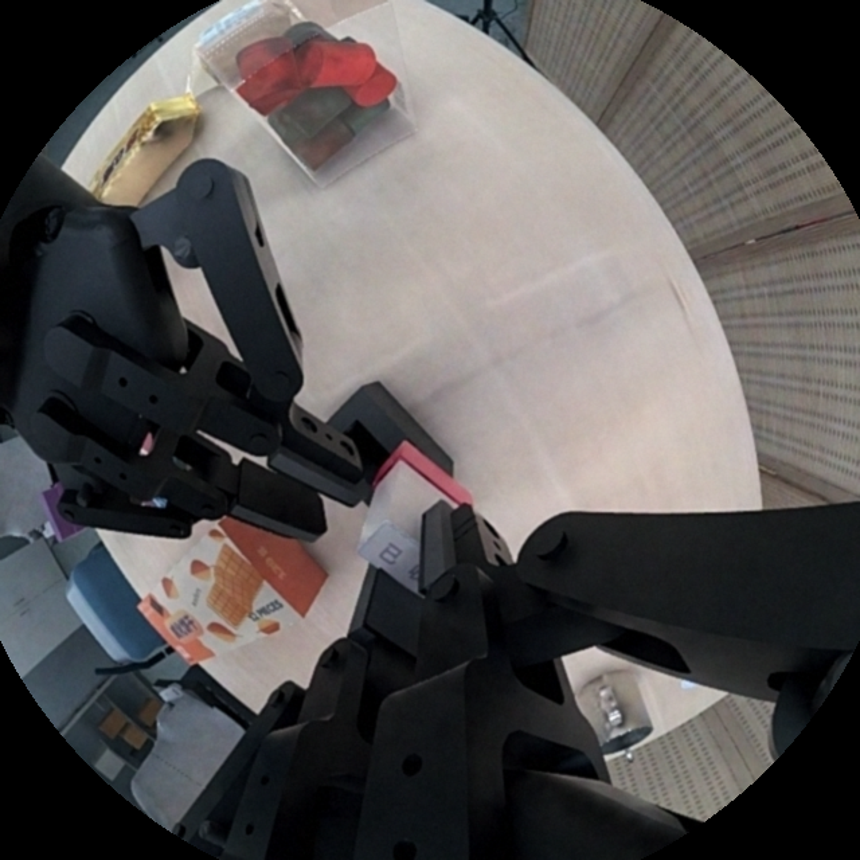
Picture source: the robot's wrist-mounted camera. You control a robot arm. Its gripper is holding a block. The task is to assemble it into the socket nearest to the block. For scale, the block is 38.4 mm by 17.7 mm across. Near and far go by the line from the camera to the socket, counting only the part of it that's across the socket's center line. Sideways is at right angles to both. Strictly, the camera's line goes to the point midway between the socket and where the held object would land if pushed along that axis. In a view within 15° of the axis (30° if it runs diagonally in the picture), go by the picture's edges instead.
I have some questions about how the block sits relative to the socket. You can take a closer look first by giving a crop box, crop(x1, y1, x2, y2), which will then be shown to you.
crop(260, 340, 550, 630)
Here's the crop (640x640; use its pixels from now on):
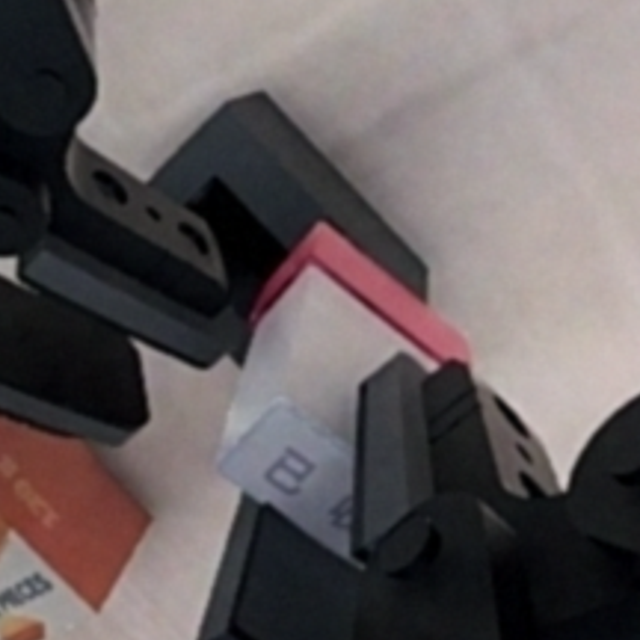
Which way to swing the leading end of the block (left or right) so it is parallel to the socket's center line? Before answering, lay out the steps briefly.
Leading end at (367, 313)
20 mm back along its center line: (365, 356)
If it were straight, that would be at (357, 355)
The difference has a component of 7.0 px right
At about 5.77 px/mm, that's 7.0 / 5.77 = 1.2 mm
Its tail end leans asin(1.2 / 20) = 3° that way, so its leading end points left
So: Right
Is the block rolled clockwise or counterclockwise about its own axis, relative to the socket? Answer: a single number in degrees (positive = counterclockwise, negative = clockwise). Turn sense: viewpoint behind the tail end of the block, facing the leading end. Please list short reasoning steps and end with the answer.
Across its leading end, its midline runs from (292, 253) to (439, 370)
Matched to the socket, that would run from (300, 245) to (431, 377)
So it's rolled about 7° counterclockwise
So: 7
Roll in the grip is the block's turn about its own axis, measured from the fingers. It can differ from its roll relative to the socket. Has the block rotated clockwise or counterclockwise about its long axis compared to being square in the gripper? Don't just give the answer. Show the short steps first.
Across its leading end, its midline runs from (292, 253) to (439, 370)
Square in the fingers, that would run from (300, 244) to (431, 377)
So it's rolled about 7° counterclockwise
So: Counterclockwise
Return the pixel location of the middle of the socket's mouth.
(245, 265)
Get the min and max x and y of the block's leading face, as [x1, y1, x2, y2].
[264, 219, 469, 399]
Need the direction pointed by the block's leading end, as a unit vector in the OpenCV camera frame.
[0.01, -0.21, 0.98]
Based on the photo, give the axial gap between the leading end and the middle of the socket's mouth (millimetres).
27.5
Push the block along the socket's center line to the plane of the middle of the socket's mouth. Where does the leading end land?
(378, 271)
